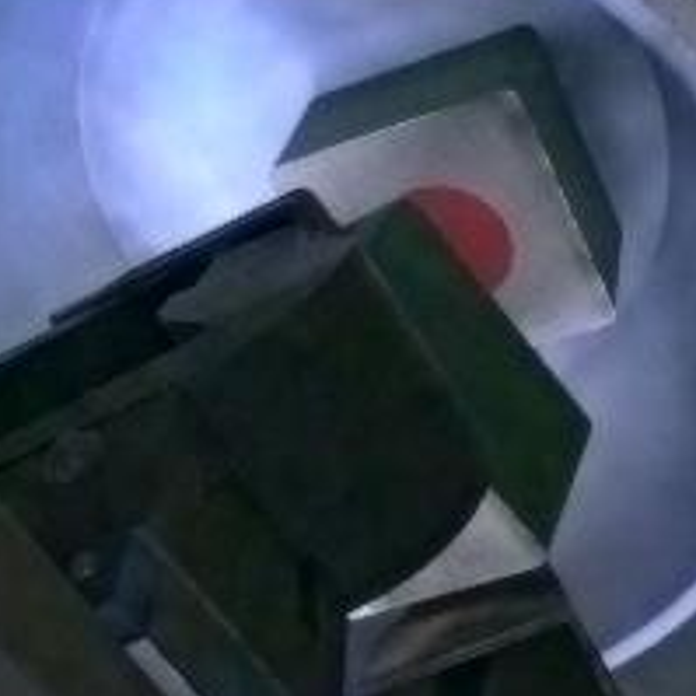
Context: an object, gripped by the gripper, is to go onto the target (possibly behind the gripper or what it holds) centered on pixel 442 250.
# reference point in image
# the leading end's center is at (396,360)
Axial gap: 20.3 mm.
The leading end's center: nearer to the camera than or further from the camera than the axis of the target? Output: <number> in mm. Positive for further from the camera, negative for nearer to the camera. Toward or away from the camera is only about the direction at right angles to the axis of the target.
4
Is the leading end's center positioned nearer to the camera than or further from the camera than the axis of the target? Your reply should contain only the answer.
Further
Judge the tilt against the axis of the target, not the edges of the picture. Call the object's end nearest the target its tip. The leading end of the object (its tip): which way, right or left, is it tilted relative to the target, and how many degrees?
Right, 7°
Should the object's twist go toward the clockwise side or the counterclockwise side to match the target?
clockwise
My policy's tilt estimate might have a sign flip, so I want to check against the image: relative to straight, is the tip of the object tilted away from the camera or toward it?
The tip is tilted toward the camera.
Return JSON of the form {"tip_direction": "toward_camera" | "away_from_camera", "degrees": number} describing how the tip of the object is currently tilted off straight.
{"tip_direction": "toward_camera", "degrees": 8}
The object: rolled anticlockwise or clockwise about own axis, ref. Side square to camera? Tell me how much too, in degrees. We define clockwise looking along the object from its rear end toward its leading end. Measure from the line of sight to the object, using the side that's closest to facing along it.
30 degrees clockwise
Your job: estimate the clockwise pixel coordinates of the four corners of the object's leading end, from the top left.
(200,296), (411,188), (601,427), (385,501)
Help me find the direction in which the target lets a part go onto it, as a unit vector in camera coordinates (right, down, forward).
[0.14, -0.54, 0.83]
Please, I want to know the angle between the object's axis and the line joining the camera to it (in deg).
46
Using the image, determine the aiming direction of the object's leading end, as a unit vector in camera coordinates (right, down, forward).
[0.30, -0.60, 0.75]
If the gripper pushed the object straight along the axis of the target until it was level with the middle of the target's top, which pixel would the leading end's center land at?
(425,272)
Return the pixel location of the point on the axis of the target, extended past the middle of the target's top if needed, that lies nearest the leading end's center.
(415,337)
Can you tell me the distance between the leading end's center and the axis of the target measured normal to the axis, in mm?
4
